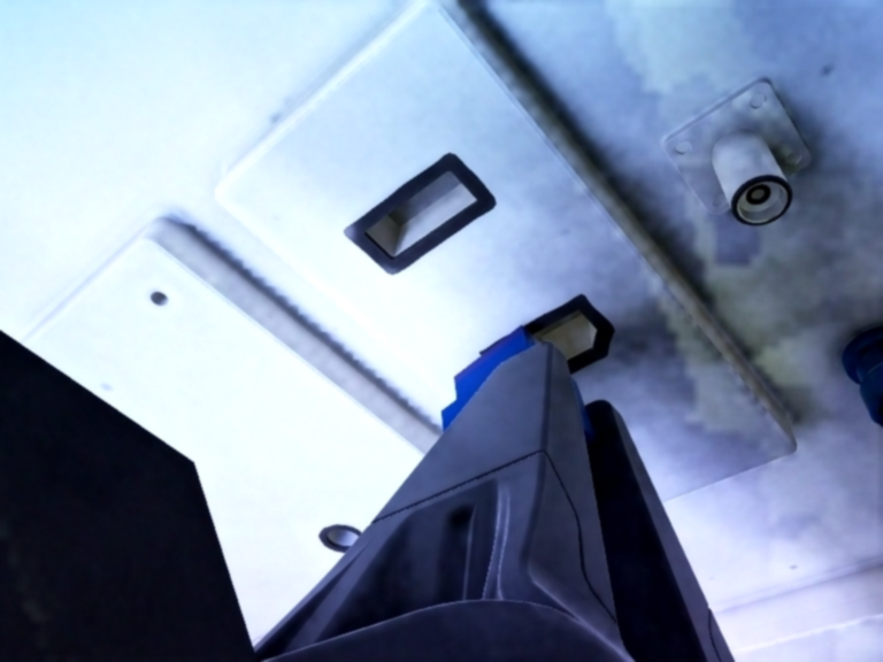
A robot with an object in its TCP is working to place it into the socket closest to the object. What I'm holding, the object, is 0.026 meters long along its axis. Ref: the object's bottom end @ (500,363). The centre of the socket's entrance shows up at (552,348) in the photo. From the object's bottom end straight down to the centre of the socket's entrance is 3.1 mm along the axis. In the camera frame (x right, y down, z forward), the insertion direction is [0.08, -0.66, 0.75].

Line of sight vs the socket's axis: 43 deg
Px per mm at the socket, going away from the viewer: 3.9
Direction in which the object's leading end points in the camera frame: [-0.06, -0.54, 0.84]
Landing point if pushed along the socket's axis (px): (501,352)

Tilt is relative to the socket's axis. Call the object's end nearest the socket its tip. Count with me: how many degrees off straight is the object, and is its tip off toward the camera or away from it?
8 degrees, away from the camera.

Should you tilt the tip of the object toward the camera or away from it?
toward

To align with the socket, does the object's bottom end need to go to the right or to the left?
Right

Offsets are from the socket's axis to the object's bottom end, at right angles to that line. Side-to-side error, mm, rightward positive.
-9.7 mm
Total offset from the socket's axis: 9.7 mm
